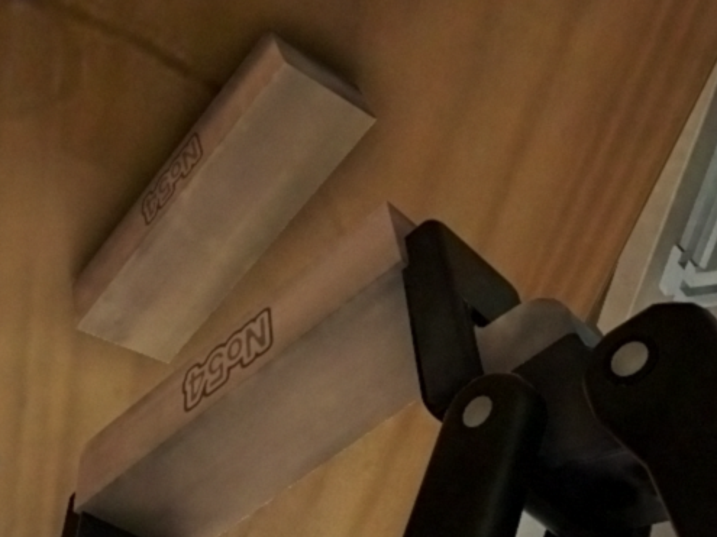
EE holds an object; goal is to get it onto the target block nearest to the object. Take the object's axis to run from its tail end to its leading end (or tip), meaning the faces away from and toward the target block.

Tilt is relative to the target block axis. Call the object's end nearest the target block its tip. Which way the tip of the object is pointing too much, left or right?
It points too much to the right.
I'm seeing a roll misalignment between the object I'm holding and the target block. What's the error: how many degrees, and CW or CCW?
7° CW
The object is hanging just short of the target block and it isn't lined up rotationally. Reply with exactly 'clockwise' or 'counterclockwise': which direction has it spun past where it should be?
clockwise
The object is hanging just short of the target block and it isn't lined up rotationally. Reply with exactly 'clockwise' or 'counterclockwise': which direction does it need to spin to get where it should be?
counterclockwise
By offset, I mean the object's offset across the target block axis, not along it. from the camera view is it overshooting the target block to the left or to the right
to the right
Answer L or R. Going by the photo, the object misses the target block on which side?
R
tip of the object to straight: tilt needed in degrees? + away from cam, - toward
-2°
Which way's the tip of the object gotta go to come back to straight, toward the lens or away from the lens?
Toward
